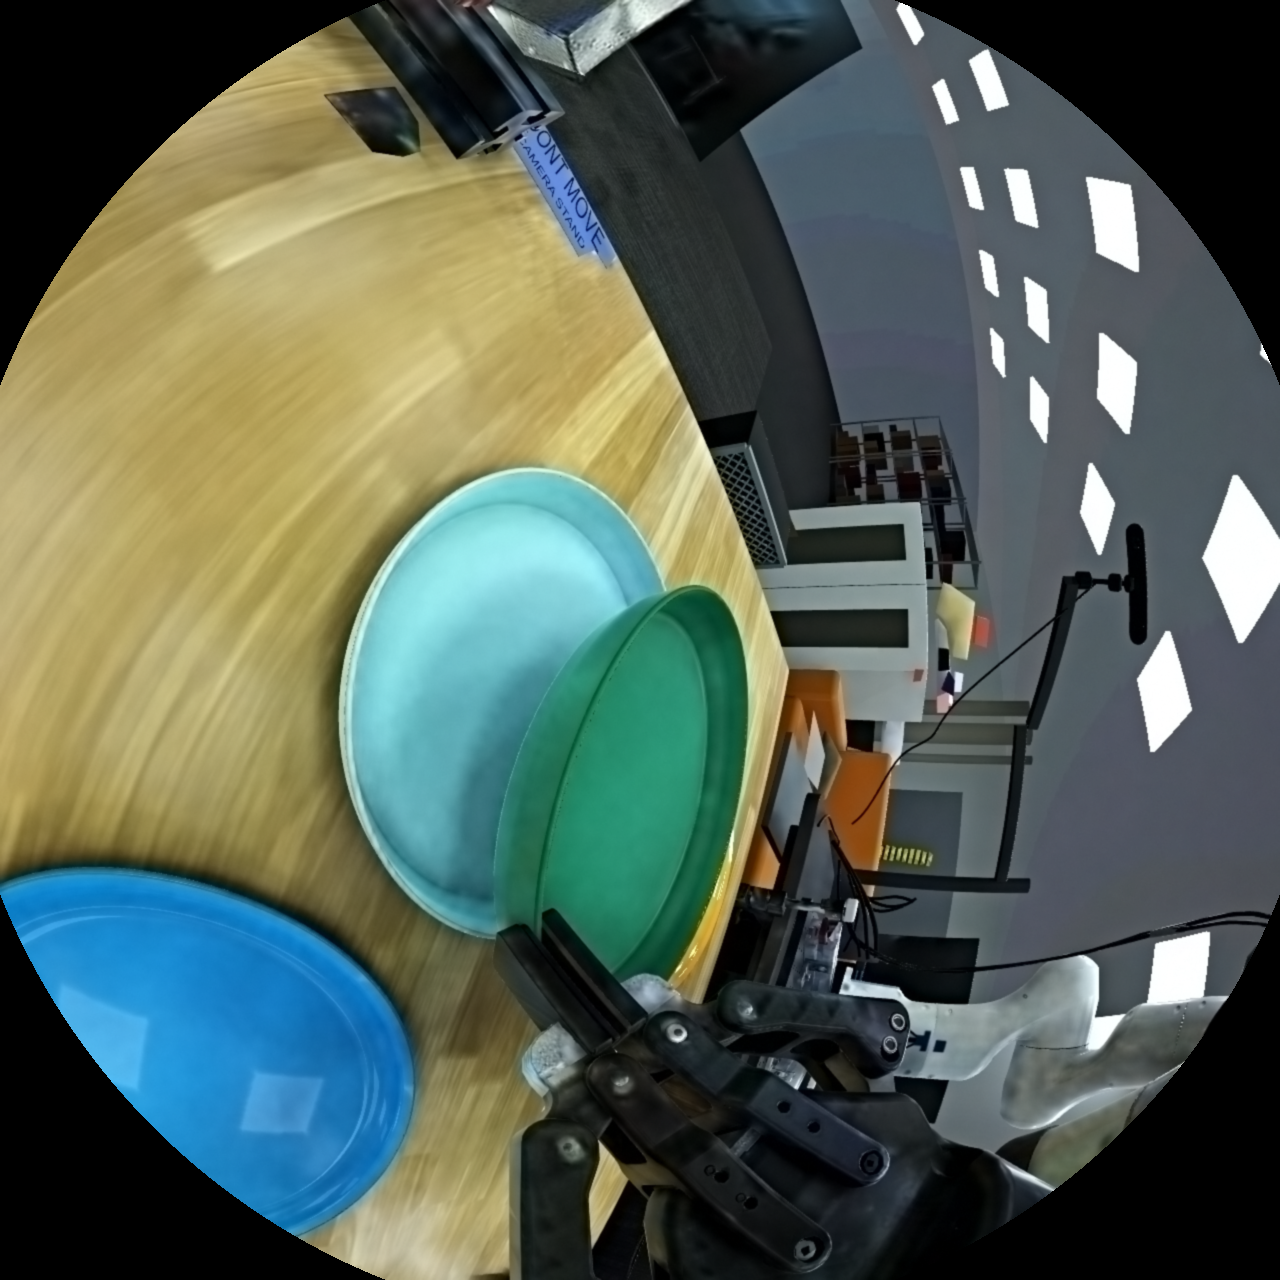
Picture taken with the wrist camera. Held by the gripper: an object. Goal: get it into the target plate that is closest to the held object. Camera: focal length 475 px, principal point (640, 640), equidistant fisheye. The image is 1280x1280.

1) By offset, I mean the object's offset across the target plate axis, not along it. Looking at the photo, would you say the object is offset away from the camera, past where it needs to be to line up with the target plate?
Yes
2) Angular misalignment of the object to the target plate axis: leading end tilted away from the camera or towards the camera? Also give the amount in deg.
6 deg towards
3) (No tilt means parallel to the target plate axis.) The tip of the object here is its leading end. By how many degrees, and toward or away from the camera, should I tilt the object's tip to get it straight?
6 degrees, away from the camera.
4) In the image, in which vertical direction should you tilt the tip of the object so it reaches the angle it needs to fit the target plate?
Down
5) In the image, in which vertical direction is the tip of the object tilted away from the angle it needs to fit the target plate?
Up
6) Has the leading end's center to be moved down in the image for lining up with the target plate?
No
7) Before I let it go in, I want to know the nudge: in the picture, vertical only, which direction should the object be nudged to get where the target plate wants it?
Up
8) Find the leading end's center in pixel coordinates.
(632, 809)
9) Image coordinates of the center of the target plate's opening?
(573, 710)
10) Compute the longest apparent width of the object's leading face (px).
402
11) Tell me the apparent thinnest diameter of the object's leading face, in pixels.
189
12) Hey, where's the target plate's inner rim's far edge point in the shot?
(675, 741)
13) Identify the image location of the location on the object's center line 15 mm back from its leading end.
(665, 818)
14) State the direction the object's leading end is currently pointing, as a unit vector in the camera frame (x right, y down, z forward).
[-0.89, -0.09, 0.45]
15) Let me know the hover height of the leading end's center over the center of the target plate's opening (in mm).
15.9
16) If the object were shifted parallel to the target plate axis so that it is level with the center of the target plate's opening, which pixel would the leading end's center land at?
(601, 802)
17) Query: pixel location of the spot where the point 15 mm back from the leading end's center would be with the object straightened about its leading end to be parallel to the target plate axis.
(664, 816)
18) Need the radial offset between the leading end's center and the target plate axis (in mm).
46.4
